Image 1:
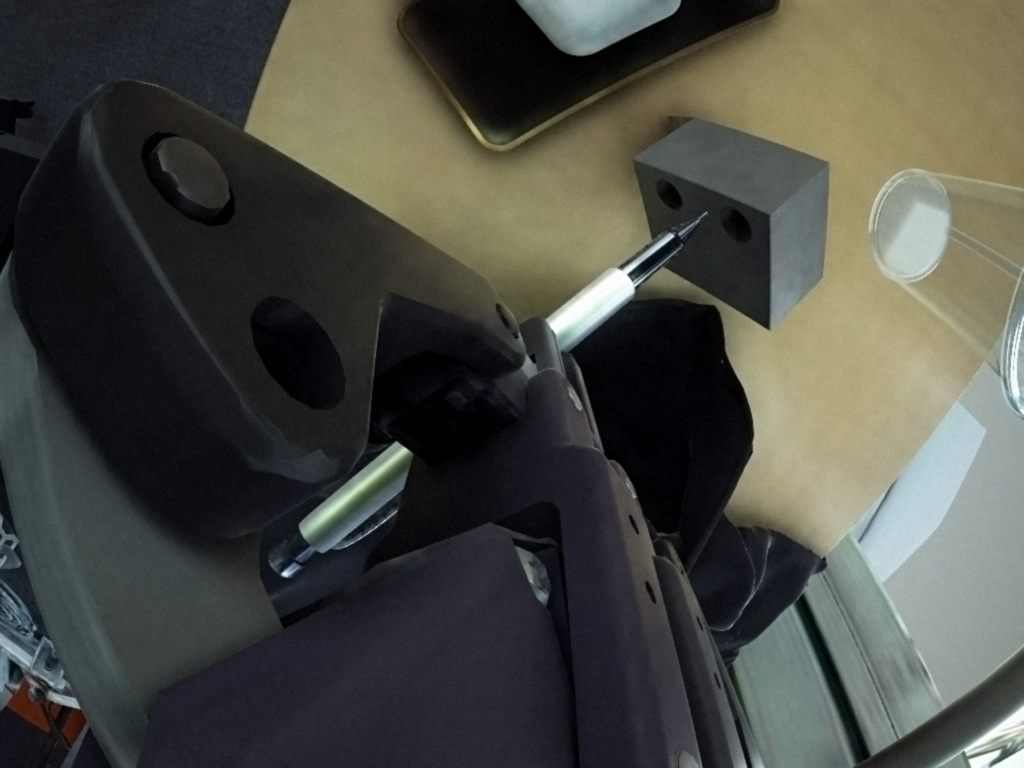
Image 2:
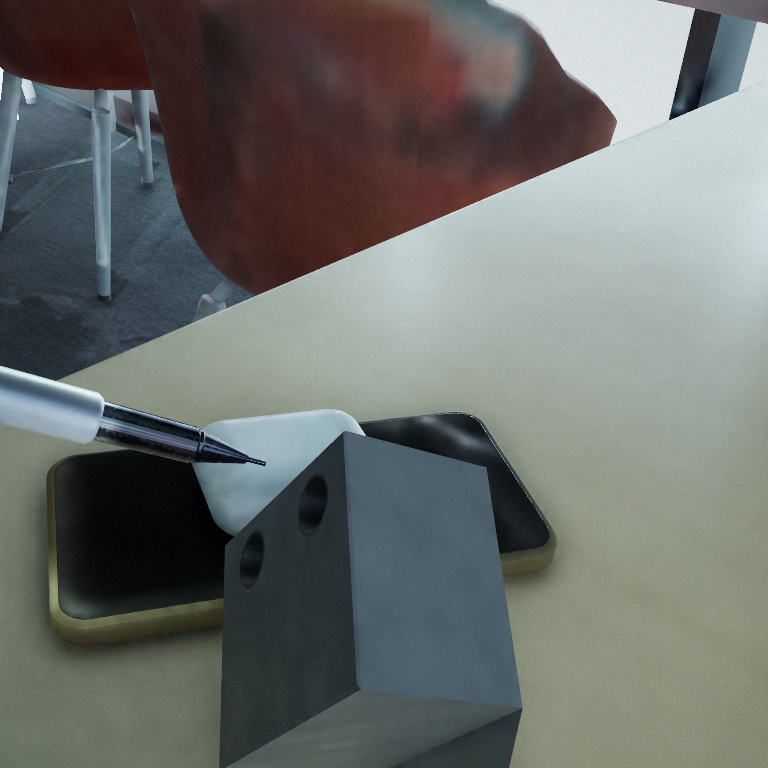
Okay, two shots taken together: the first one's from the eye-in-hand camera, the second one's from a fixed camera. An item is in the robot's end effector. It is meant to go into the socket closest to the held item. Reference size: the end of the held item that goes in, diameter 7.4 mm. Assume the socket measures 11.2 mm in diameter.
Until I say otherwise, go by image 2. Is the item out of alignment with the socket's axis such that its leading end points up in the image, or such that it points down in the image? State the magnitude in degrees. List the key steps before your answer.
Leading end at (265, 463)
30 mm back along its center line: (118, 425)
If it were straight, that would be at (116, 429)
The difference has a component of 3.8 px up in the image
At about 5.49 px/mm, that's 3.8 / 5.49 = 0.7 mm
Its back end leans asin(0.7 / 30) = 1° that way, so its leading end points down in the image
So: 1° down
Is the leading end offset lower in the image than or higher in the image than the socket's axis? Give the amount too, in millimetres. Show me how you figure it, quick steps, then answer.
Leading end at (265, 463), socket at (312, 504)
Gap along the axis ≈ 8.9 mm
Pushed straight in, it lands at (304, 472)
Its miss has a component of 29.0 px up in the image
Scale that way ≈ 5.07 px/mm
Offset = 29.0 / 5.07 = 5.7 mm
So: 5.7 mm higher
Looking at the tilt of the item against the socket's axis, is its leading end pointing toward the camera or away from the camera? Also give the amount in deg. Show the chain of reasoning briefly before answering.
Leading end at (265, 463)
30 mm back along its center line: (118, 425)
If it were straight, that would be at (116, 429)
The difference has a component of 0.7 px toward the camera
At about 1.32 px/mm, that's 0.7 / 1.32 = 0.5 mm
Its back end leans asin(0.5 / 30) = 1° that way, so its leading end points away from the camera
So: 1° away
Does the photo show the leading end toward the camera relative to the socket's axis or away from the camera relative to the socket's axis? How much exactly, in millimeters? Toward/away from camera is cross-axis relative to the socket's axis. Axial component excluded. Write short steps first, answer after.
Image 2: leading end at (265, 463), socket at (312, 504)
Image 1: leading end at (706, 213), socket at (735, 224)
Let g be the gap along the axis, d the offset away from image 2's camera, and s the offset downward in image 2
s ≈ -5.7 mm
In image 2 it looks 10.9 mm out along the axis: 0.9 g + 0.43 d + 0.01 s = 10.9
In image 1 it looks -7.6 mm across the axis (down is positive): -0.99 d + 0.13 s = -7.6
Solving: g = 8.9 mm, d = 6.9 mm
So: 6.9 mm away
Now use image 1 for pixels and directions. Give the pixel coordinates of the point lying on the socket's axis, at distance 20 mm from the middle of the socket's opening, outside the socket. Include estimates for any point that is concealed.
(692, 260)
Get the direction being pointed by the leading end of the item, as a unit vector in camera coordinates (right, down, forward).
[0.76, -0.63, 0.13]
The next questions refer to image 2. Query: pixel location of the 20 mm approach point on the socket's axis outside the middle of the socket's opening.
(217, 483)
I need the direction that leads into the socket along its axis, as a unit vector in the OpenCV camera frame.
[0.85, 0.25, 0.47]
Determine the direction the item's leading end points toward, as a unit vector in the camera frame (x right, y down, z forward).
[0.83, 0.27, 0.48]
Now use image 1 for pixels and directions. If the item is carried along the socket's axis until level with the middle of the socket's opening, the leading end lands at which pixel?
(725, 198)
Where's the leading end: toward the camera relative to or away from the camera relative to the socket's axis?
Toward
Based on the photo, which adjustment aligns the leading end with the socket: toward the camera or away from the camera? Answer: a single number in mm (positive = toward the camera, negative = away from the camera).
-4.5
